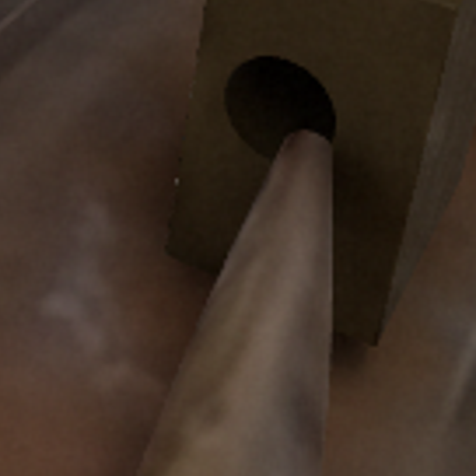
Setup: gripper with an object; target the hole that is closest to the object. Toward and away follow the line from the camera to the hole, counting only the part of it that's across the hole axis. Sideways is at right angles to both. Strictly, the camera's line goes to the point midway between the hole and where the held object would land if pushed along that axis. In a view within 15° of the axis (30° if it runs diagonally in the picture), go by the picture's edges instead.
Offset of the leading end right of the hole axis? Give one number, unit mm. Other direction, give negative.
7.1
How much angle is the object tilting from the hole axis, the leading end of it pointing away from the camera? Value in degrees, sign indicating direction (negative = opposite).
-4
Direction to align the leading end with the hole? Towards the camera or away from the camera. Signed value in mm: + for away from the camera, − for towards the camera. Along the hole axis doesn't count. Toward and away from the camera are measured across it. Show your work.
Leading end at (309, 140), hole at (279, 110)
Gap along the axis ≈ 0.4 mm
Pushed straight in, it lands at (310, 139)
Its miss has a component of 3.4 px away from the camera
Scale that way ≈ 4.64 px/mm
Offset = 3.4 / 4.64 = 0.7 mm
=> -0.7
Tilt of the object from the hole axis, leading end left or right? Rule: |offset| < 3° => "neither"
left
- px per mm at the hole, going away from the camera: 4.6
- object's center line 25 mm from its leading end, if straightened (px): (249, 226)
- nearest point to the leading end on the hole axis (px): (278, 111)
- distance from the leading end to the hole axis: 7.2 mm
